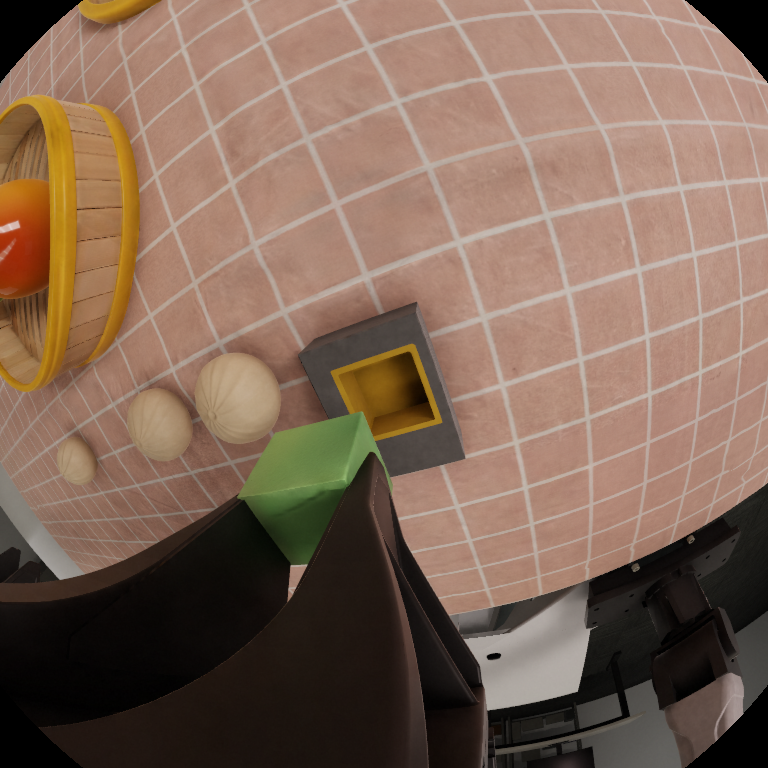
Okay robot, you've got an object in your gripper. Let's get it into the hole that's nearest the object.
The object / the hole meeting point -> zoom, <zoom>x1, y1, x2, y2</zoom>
<zoom>200, 270, 480, 550</zoom>
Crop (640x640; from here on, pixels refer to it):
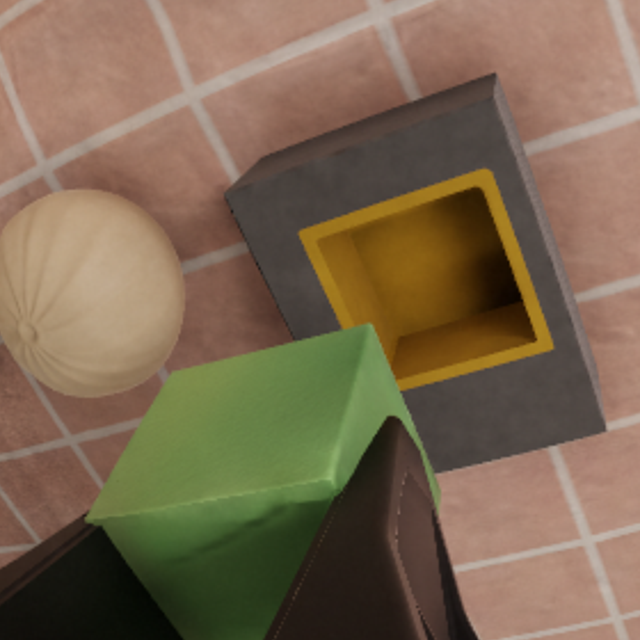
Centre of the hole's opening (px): (428, 291)
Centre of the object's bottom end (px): (308, 434)
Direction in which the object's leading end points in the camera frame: [0.04, -0.45, 0.89]
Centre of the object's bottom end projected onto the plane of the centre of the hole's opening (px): (358, 309)
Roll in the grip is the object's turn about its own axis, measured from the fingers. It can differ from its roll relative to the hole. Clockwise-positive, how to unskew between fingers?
+2°
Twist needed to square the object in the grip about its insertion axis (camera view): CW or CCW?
CW
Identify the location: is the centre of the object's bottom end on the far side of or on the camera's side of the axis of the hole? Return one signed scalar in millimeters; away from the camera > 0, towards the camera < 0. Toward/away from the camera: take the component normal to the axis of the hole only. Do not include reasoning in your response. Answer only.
9.0
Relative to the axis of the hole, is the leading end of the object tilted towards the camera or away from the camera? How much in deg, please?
1° towards
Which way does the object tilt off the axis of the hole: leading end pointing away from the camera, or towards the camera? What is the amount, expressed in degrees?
1° towards
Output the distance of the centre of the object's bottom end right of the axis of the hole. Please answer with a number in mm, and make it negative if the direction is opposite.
-12.4
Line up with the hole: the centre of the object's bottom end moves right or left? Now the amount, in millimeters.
12.4 mm right
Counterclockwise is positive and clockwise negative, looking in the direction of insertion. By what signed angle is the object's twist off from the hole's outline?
-4°
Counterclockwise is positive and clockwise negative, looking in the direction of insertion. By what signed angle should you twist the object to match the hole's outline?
+4°
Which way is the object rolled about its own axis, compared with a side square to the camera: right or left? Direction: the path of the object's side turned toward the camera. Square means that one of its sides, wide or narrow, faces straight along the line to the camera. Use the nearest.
Left
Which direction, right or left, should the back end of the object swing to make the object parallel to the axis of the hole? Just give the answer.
Left
